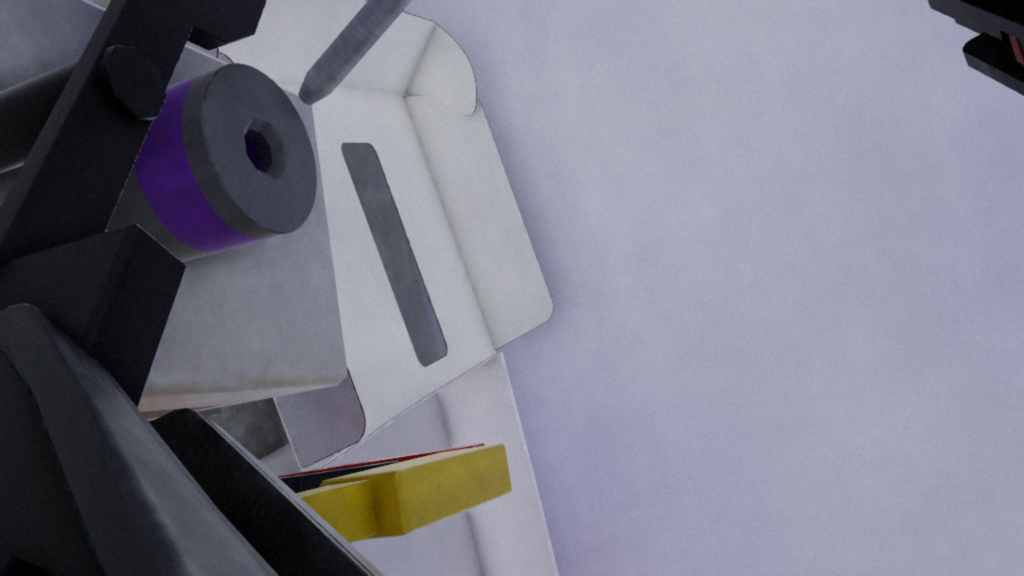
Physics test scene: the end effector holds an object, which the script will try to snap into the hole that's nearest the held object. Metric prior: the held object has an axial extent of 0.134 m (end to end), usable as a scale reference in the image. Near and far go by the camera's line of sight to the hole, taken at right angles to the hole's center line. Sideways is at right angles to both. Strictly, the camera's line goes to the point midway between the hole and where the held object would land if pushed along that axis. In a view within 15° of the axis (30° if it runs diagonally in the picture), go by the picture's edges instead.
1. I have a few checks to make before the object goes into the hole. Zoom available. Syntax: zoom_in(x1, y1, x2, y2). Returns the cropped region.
zoom_in(250, 20, 480, 250)
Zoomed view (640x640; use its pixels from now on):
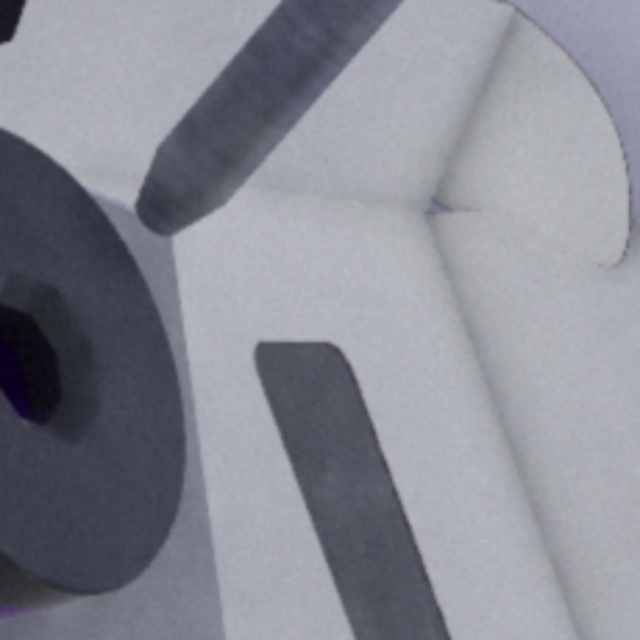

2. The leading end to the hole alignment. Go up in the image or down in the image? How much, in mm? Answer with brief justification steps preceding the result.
Leading end at [150, 223], hole at [42, 358]
Gap along the axis ≈ 5.3 mm
Pushed straight in, it lands at [77, 247]
Its miss has a component of 94.2 px up in the image
Scale that way ≈ 17.54 px/mm
Offset = 94.2 / 17.54 = 5.4 mm
Answer: 5.4 mm down

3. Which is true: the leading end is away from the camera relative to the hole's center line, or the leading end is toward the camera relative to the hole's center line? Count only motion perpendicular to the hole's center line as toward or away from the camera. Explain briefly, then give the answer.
Leading end at [150, 223], hole at [42, 358]
Gap along the axis ≈ 5.3 mm
Pushed straight in, it lands at [77, 247]
Its miss has a component of 72.4 px away from the camera
Scale that way ≈ 9.49 px/mm
Offset = 72.4 / 9.49 = 7.6 mm
Answer: away

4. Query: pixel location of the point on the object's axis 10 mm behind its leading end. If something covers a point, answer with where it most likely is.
[256, 100]

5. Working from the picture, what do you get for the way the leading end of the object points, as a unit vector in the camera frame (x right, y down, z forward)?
[-0.69, 0.64, 0.34]

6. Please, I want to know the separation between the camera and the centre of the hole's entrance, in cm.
14.7 cm

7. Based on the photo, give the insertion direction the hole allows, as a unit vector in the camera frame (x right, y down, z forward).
[-0.91, 0.20, 0.36]

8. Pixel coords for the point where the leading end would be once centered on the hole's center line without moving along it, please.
[118, 334]
